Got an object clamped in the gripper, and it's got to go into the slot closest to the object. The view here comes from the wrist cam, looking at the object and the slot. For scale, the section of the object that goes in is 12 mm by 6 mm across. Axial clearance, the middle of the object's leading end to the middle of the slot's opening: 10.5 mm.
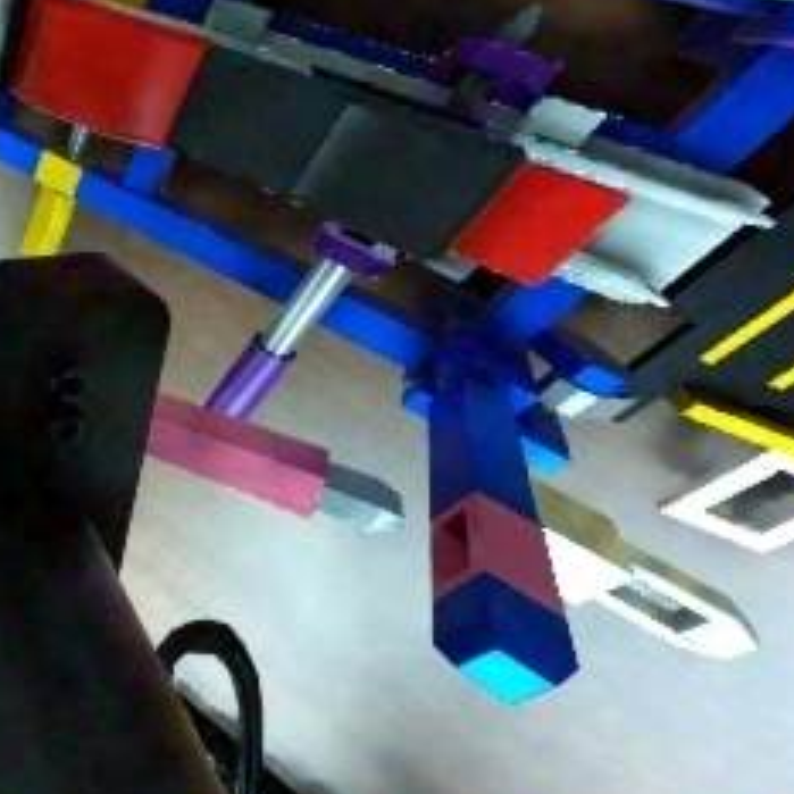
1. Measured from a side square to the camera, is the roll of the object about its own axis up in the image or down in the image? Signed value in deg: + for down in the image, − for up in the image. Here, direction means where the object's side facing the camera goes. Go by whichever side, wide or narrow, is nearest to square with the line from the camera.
26
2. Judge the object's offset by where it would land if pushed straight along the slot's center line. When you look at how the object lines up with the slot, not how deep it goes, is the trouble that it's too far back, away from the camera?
No
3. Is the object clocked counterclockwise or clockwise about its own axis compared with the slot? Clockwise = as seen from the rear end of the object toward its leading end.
Counterclockwise
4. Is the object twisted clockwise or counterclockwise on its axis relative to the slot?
Counterclockwise
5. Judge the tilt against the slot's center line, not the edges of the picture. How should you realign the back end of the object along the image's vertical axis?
Tilt it up
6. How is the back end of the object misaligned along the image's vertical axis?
Tilted down
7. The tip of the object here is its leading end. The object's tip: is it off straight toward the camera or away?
Toward, by 6°.
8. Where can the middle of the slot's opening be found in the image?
(454, 544)
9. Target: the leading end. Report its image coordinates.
(399, 513)
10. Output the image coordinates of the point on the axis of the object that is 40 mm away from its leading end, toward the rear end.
(187, 434)
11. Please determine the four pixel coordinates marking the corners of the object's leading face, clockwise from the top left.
(402, 491), (406, 518), (396, 536), (393, 509)
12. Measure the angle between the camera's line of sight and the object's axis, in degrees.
78°
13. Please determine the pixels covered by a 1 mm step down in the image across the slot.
5.4
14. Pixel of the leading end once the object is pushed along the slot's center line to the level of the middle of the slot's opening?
(459, 550)
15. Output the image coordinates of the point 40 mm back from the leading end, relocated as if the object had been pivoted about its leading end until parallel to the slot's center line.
(206, 396)
